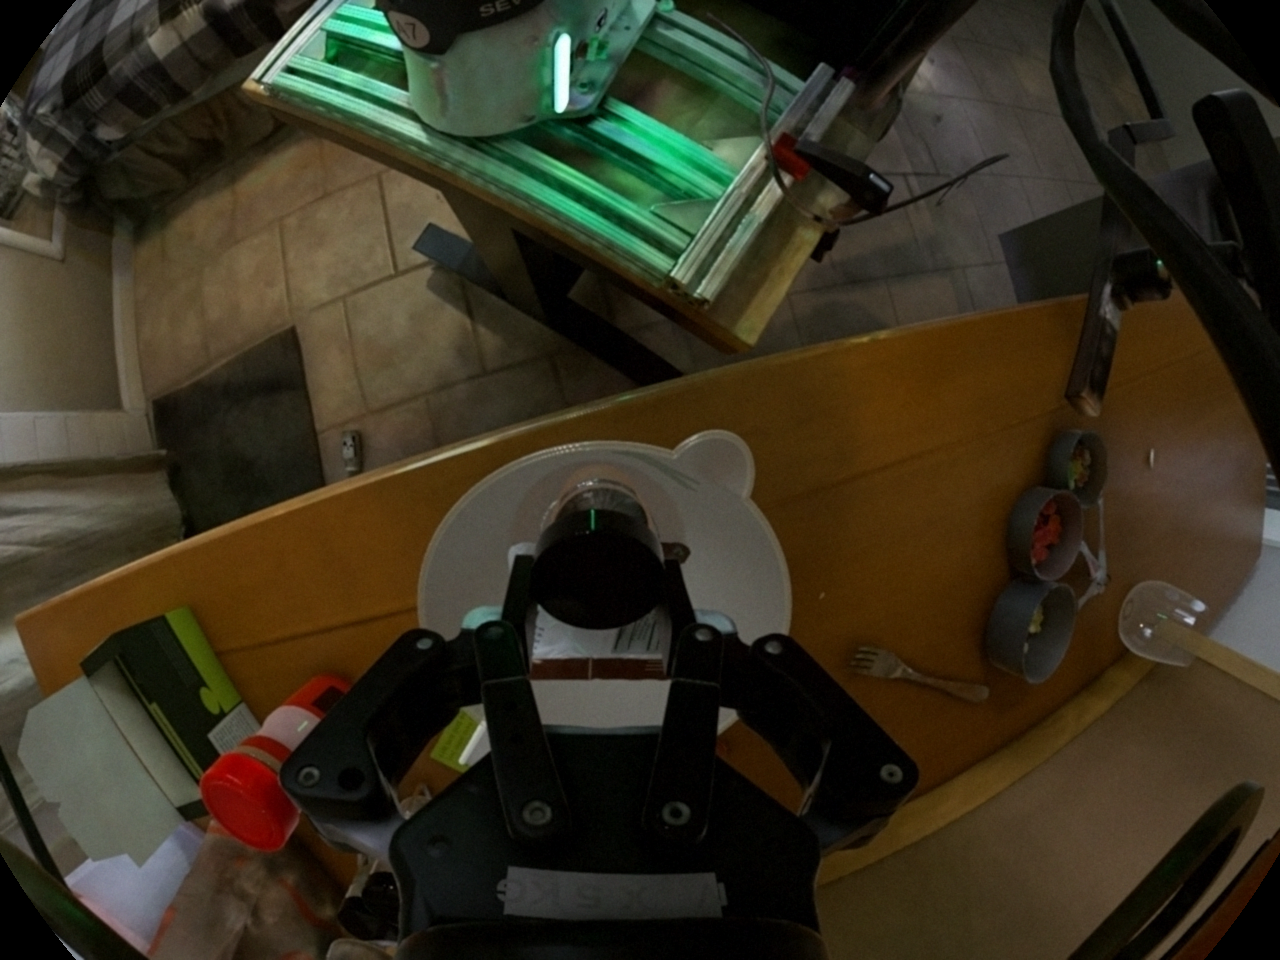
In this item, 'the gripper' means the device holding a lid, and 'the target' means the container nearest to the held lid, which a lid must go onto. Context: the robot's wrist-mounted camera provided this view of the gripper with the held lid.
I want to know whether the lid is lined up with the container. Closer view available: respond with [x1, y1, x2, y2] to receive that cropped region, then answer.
[440, 460, 660, 680]
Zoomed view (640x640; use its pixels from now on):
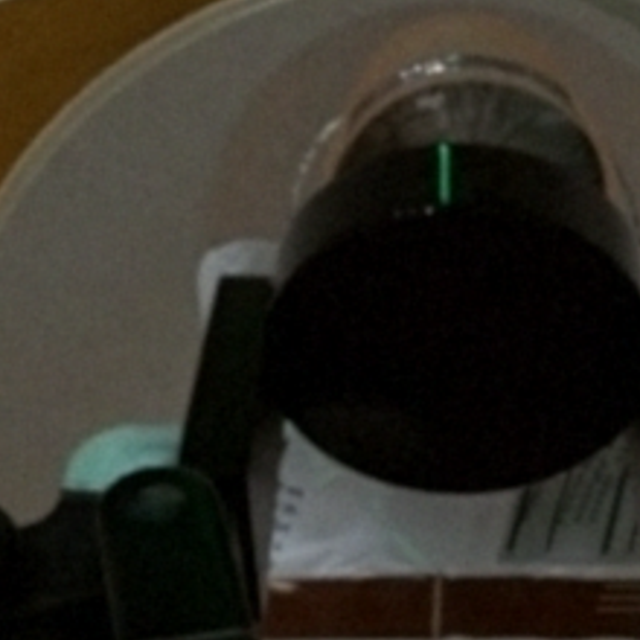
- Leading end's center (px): (459, 295)
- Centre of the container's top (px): (469, 205)
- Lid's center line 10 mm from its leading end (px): (460, 353)
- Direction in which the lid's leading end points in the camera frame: [-0.07, -0.53, 0.85]
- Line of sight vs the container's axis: 12°
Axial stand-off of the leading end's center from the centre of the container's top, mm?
Unclear from nearly end-on: about 23 to 45 mm. A side view would settle it.
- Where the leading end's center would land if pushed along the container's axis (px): (455, 223)
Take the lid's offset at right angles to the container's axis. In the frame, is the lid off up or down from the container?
down
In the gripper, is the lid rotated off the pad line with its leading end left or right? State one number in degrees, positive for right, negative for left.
0
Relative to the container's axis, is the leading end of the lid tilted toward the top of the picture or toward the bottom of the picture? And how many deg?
Up, 25°
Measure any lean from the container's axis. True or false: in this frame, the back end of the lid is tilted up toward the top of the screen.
False
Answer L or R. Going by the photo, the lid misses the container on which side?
L
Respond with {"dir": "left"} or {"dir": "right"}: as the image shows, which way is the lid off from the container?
{"dir": "left"}
